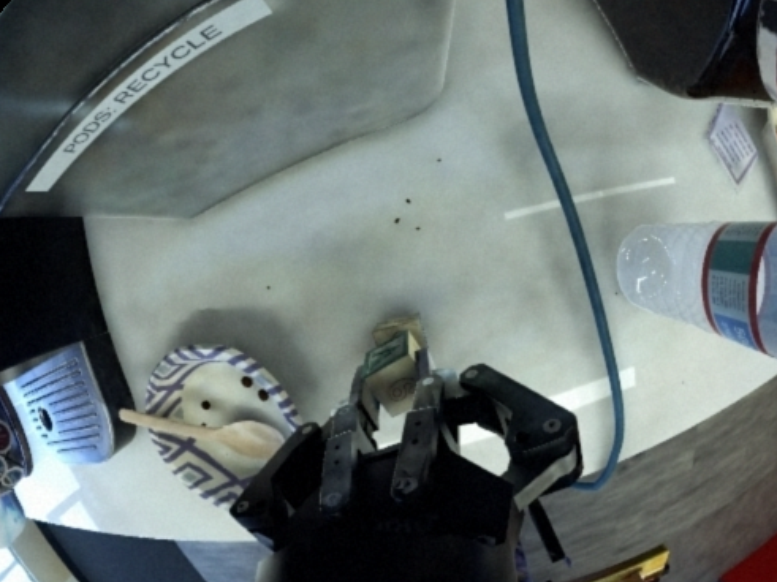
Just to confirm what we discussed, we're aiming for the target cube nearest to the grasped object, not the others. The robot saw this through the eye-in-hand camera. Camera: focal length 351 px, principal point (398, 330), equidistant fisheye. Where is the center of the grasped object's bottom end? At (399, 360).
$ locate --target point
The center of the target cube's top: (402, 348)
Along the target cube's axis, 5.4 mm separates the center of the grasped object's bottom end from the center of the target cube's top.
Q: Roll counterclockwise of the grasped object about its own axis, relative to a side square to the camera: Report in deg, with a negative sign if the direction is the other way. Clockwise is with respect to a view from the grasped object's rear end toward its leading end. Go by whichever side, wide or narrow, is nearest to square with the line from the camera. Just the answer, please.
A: 34
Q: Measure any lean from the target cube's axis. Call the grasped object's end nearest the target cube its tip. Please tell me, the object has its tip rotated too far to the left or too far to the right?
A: Too far to the left.
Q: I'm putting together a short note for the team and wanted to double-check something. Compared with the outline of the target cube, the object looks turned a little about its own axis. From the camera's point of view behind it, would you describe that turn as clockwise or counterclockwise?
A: Counterclockwise
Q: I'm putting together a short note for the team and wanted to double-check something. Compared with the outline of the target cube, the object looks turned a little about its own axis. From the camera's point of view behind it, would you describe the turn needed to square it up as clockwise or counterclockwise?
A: Clockwise
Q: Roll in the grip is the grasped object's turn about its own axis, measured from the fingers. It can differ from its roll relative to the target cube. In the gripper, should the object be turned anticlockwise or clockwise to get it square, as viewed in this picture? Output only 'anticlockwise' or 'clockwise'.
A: clockwise
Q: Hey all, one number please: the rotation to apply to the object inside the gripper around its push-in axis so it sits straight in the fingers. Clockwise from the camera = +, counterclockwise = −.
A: 8°
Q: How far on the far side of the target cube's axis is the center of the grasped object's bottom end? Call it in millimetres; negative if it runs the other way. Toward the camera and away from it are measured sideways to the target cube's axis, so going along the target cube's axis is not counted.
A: 5.8
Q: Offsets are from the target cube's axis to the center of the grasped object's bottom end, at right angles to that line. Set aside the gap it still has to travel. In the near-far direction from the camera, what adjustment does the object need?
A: Move it nearer the camera.
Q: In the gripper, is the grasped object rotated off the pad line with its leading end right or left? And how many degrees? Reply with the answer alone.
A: 0°
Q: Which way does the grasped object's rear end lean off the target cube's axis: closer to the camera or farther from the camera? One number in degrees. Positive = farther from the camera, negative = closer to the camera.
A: 11
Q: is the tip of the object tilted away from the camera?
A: no
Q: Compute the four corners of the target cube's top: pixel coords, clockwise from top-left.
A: (371, 331), (419, 318), (432, 365), (385, 377)
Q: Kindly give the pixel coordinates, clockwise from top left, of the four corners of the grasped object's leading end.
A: (365, 352), (407, 328), (434, 368), (392, 389)
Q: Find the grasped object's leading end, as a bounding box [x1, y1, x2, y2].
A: [365, 328, 434, 389]
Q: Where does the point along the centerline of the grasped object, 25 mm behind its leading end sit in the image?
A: (398, 382)
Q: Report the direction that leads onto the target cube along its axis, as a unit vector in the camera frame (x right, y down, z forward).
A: [0.05, -0.22, 0.98]
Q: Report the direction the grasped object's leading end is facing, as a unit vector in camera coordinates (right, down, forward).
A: [0.02, -0.41, 0.91]
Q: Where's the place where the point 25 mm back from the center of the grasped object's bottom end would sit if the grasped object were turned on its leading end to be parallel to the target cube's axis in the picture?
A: (397, 374)
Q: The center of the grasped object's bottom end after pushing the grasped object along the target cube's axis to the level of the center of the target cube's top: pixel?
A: (400, 357)
